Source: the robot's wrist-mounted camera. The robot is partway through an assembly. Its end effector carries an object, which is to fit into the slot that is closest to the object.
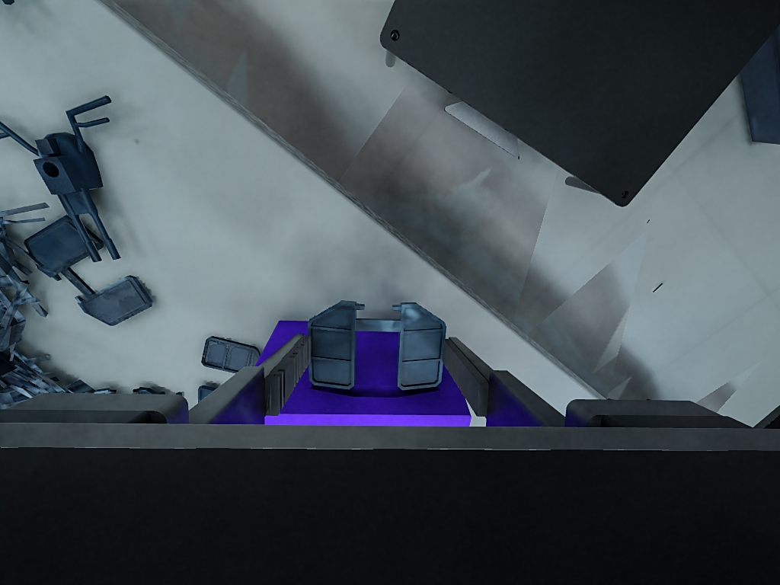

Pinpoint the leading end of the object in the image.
(375, 386)
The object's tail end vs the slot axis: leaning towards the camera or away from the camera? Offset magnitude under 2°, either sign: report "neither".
Away
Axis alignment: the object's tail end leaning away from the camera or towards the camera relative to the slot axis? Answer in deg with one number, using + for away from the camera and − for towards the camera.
+10.0
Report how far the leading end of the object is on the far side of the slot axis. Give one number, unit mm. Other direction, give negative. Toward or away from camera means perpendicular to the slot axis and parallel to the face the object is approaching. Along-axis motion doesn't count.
-2.5
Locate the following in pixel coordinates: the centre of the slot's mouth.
(375, 391)
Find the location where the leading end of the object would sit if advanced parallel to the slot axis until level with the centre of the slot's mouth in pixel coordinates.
(375, 394)
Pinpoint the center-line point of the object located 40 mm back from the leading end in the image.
(378, 308)
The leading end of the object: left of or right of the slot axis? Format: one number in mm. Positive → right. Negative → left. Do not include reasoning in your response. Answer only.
-0.1
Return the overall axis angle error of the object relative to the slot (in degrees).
10.0°
